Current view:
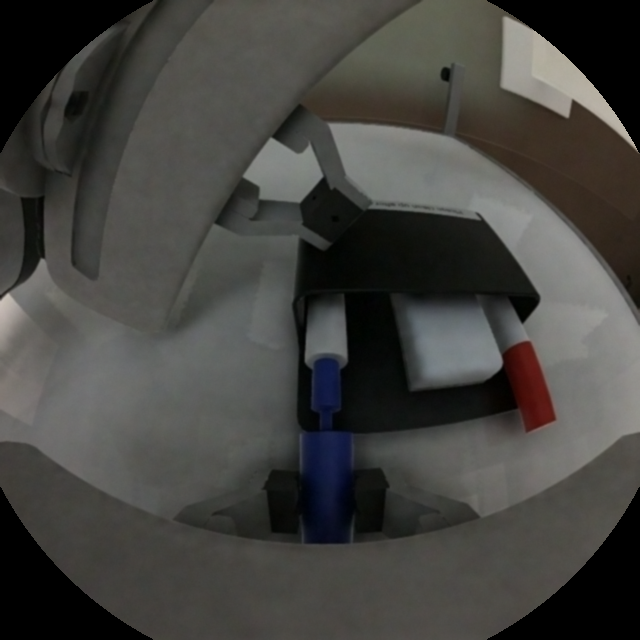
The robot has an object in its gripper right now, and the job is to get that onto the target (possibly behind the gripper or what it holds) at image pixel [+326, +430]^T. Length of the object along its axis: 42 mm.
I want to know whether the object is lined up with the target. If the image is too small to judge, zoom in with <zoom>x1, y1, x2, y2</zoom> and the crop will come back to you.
<zoom>270, 400, 380, 510</zoom>
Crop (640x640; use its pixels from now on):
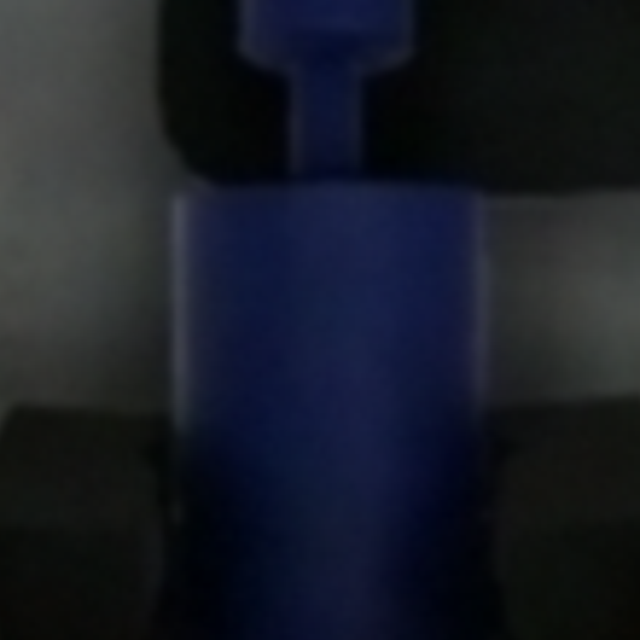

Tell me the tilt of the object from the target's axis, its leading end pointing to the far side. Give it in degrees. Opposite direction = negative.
-4

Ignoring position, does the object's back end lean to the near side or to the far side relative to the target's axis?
far side

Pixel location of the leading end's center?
(328, 201)

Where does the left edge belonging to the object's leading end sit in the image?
(175, 200)

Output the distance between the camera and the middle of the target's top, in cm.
9.3 cm

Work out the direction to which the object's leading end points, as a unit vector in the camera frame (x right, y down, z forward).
[0.00, -0.84, 0.54]

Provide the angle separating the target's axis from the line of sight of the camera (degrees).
79°

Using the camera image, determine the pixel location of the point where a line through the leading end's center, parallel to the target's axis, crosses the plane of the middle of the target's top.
(328, 177)

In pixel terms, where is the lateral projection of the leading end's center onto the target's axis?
(326, 201)
